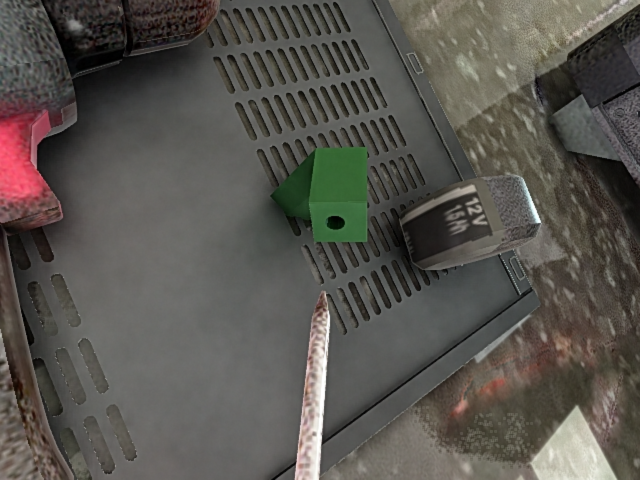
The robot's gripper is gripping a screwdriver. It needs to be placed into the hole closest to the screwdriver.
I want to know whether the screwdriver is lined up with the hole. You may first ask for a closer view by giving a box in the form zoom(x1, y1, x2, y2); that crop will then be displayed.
zoom(170, 180, 450, 460)
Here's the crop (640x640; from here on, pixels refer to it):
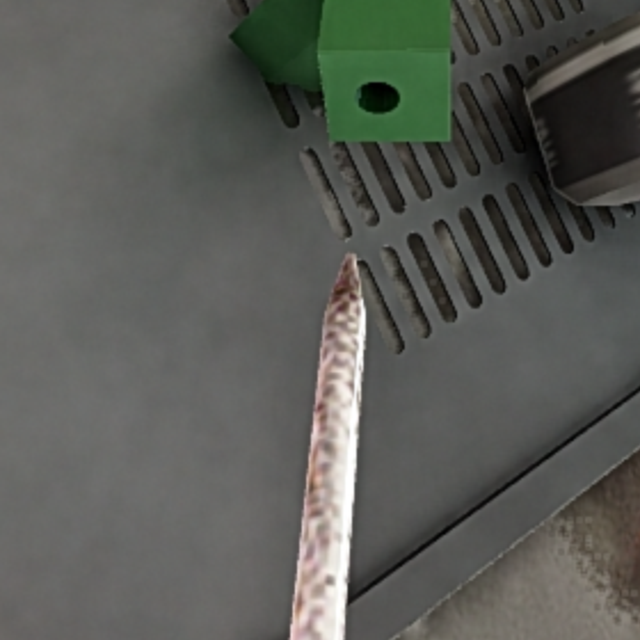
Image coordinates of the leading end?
[350, 255]
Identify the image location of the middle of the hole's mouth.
[377, 97]
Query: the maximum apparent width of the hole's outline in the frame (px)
45 px
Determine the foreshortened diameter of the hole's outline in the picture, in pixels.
31 px
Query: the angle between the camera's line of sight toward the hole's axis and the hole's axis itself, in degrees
46.4°
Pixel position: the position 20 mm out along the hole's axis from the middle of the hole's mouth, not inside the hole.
[369, 211]
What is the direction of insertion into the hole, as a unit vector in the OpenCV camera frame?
[0.07, -0.75, 0.66]
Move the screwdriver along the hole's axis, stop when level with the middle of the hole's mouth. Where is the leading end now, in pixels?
[363, 99]
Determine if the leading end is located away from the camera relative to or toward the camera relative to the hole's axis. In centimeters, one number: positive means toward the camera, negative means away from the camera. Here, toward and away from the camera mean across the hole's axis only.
-0.05
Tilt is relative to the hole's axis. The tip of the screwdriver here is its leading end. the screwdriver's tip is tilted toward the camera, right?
no
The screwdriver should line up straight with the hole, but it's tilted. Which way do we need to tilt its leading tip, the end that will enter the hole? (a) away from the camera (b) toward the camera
b
